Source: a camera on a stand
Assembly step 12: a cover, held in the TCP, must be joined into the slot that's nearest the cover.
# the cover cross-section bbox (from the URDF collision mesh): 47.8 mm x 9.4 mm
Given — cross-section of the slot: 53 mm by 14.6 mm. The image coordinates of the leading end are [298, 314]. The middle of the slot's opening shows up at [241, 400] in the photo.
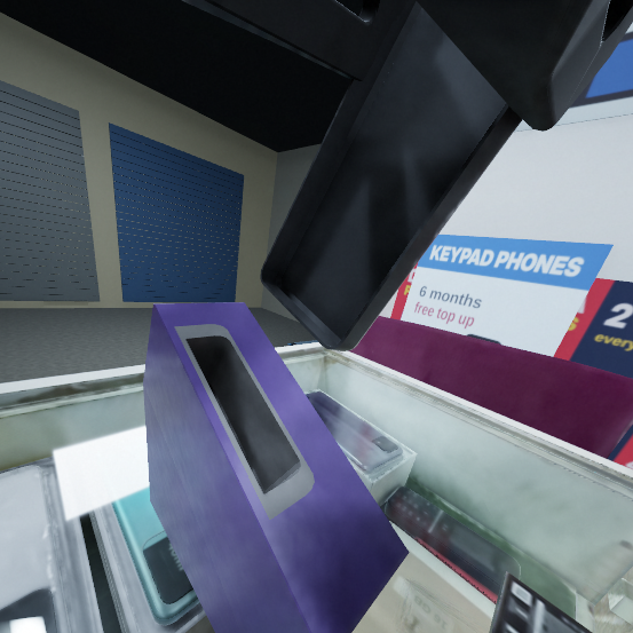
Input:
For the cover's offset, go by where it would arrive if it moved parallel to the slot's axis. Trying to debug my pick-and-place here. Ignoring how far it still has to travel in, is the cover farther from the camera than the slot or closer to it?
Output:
Farther
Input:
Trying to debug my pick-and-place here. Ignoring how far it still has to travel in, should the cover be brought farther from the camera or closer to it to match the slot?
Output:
Closer
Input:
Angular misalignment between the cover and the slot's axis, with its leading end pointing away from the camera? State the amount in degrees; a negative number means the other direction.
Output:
-16
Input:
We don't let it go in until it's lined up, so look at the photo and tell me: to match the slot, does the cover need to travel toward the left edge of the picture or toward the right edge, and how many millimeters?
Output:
Toward the left edge, 1.6 mm
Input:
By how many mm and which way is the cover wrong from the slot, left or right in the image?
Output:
1.6 mm right
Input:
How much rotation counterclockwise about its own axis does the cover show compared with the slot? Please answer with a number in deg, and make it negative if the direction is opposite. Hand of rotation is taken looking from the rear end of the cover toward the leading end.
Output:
-7
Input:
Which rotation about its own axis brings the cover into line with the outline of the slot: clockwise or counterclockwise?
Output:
counterclockwise
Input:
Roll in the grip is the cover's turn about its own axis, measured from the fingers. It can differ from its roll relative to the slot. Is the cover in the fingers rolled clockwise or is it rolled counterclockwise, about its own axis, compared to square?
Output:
clockwise
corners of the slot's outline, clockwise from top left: [185, 338], [226, 334], [305, 469], [263, 494]
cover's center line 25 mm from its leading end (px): [339, 244]
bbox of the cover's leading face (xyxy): [258, 280, 347, 355]
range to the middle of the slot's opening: 8.4 cm
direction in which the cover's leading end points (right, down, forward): [-0.49, 0.76, 0.42]
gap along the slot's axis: 1.79 cm
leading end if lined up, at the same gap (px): [263, 363]
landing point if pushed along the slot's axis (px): [277, 348]
